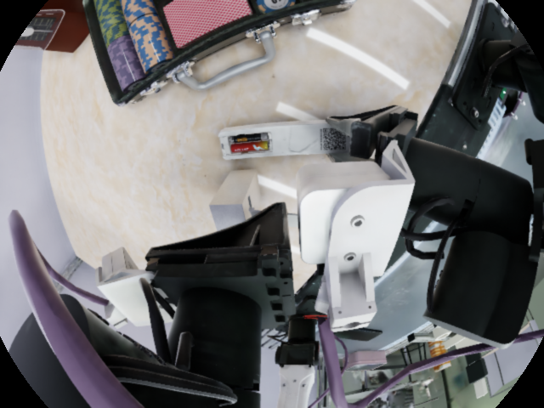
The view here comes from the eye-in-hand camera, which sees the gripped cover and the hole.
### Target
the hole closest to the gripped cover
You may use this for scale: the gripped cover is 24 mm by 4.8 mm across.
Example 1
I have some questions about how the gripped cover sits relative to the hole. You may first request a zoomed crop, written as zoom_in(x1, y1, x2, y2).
zoom_in(230, 160, 330, 260)
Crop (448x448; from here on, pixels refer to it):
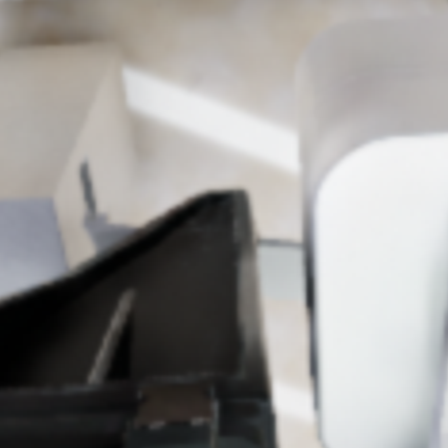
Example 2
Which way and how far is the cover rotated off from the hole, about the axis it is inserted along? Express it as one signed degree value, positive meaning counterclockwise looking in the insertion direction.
+23.1°
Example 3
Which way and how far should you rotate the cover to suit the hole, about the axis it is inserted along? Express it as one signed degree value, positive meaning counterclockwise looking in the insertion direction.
-23.1°
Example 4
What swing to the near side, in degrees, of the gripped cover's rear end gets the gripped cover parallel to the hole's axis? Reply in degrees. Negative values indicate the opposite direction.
-11.4
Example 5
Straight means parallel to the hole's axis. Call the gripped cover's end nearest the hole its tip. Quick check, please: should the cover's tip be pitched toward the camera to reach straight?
Yes
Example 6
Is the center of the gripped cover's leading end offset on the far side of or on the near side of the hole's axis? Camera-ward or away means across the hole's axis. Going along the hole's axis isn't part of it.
Near side
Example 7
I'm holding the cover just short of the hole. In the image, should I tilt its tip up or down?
Down
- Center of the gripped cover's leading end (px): (100, 246)
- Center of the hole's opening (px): (91, 208)
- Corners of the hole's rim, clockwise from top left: (86, 152), (103, 243), (97, 262), (79, 170)
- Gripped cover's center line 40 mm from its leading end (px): (270, 263)
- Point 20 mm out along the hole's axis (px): (171, 206)
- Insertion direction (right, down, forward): [-0.99, 0.03, 0.15]
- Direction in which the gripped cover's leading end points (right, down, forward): [-0.94, -0.07, 0.34]
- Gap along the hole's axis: 6.0 mm
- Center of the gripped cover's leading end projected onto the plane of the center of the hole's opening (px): (74, 246)
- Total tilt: 12.9°
